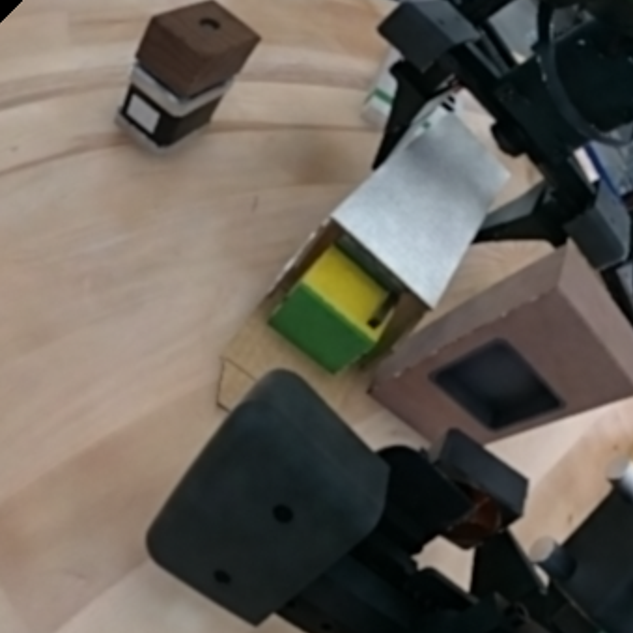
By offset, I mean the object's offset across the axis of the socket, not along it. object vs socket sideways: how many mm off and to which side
2.0 mm, left
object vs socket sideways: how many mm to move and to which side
2.0 mm, right
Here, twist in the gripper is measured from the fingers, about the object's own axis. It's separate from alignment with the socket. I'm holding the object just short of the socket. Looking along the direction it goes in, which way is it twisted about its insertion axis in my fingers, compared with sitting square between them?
Counterclockwise
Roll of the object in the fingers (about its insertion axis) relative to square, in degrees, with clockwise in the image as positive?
-10°
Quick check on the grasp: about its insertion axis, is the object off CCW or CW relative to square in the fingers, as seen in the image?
CCW
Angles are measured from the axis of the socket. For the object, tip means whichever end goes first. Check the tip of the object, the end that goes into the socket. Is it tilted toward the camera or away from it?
Away from it
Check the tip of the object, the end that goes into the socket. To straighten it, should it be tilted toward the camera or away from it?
Toward the camera
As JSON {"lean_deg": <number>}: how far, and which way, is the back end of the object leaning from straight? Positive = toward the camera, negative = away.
{"lean_deg": 12}
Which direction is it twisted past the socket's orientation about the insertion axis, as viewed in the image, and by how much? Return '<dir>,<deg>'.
counterclockwise,13
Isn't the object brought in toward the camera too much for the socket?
No
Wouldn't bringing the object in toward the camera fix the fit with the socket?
Yes
